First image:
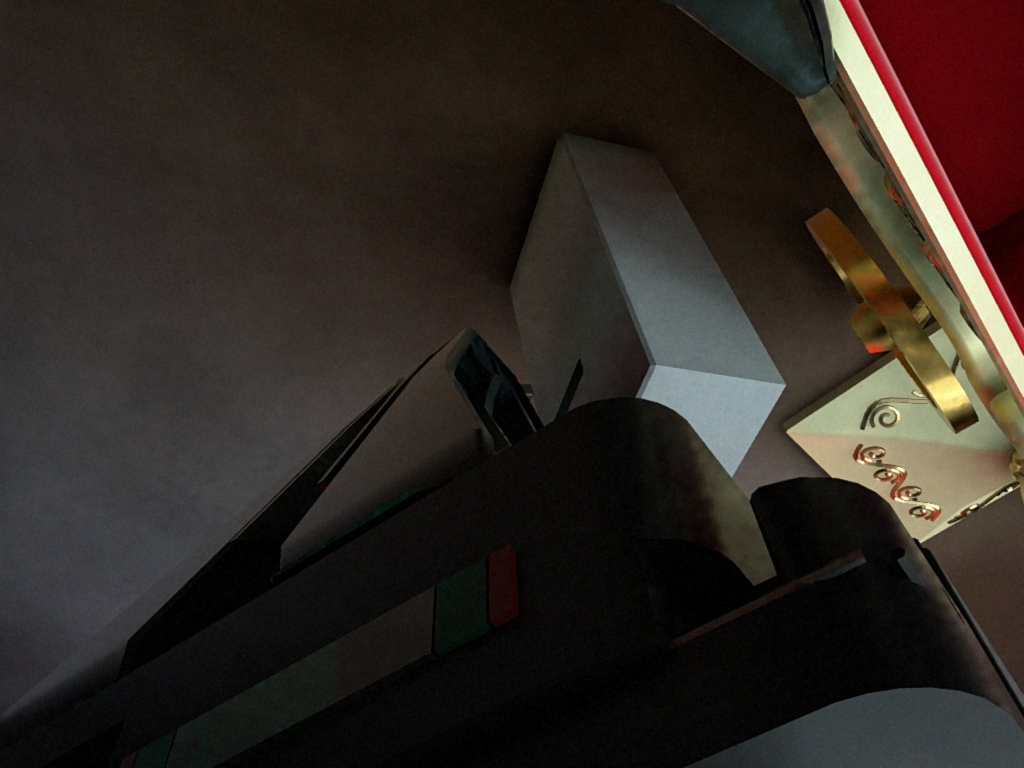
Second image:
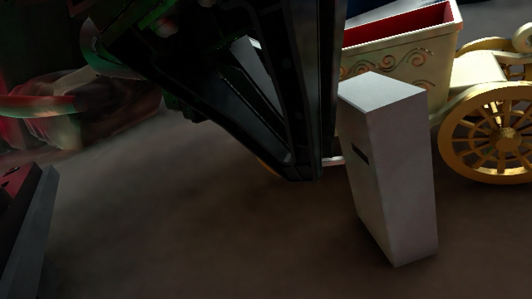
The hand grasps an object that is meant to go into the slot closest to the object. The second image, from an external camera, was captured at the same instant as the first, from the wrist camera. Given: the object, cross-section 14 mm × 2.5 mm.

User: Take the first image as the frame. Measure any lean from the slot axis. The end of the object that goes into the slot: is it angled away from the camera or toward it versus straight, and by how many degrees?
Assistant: Away from the camera, 13°

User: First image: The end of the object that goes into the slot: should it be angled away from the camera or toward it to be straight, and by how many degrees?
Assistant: Toward the camera, 13°

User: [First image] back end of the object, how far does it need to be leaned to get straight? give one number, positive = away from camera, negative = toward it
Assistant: +13°

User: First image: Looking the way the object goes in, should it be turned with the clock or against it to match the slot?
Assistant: Against it

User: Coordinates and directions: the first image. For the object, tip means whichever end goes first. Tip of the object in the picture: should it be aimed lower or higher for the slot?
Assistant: lower

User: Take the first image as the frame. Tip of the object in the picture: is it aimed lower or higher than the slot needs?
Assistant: higher
